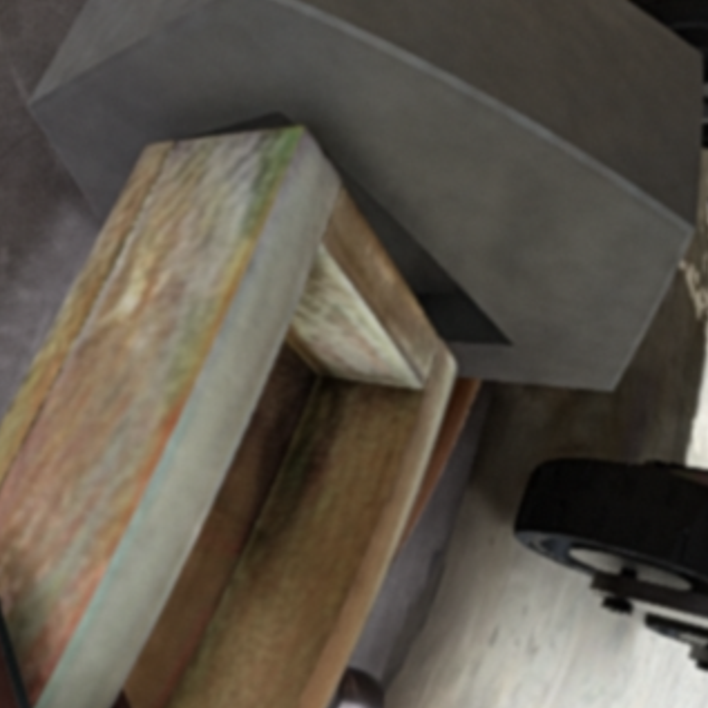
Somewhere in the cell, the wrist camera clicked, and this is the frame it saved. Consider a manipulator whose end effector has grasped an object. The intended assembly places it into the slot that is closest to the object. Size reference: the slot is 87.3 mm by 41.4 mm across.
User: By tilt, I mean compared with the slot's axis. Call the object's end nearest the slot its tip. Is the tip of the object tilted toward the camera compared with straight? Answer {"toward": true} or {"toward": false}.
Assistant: {"toward": false}
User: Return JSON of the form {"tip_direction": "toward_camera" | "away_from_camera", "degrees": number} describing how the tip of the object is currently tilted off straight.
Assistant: {"tip_direction": "away_from_camera", "degrees": 5}
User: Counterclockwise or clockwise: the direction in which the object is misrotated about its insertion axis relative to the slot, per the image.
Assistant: clockwise
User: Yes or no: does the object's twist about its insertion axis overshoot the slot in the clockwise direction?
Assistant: Yes
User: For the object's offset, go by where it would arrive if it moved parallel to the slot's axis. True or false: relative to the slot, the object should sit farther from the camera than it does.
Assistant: True
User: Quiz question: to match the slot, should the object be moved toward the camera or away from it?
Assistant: Away from it
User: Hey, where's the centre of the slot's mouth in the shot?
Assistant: (347, 250)
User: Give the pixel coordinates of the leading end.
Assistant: (324, 264)
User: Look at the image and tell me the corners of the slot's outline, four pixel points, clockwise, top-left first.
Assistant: (148, 150), (279, 110), (514, 345), (385, 338)
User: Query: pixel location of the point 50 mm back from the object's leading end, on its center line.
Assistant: (233, 486)
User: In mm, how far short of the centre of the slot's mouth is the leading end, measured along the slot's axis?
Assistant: 7.2 mm
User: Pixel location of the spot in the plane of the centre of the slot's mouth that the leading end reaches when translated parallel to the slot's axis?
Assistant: (334, 235)
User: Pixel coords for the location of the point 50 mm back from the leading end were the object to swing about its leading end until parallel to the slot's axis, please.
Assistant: (232, 488)
